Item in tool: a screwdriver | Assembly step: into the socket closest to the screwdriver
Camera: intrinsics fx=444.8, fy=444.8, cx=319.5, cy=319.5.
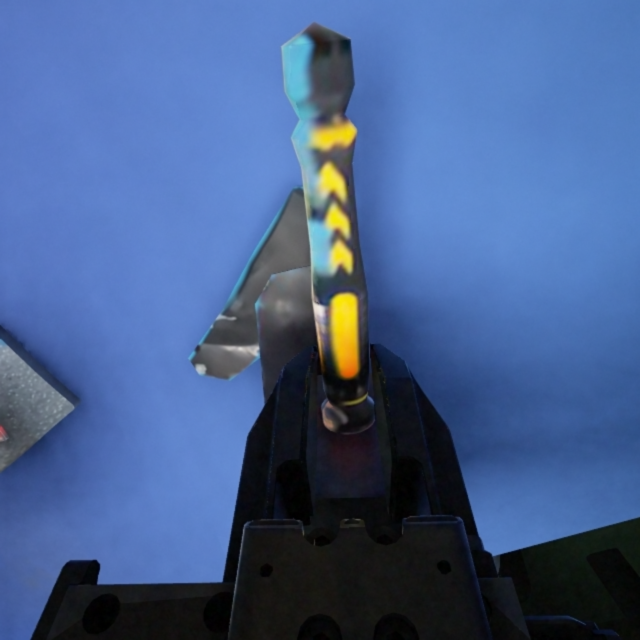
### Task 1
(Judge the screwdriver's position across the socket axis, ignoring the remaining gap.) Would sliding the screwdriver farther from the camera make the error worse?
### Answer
No
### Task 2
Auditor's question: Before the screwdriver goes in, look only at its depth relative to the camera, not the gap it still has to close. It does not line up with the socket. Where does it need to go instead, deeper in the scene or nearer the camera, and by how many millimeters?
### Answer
Deeper in the scene, 11 mm
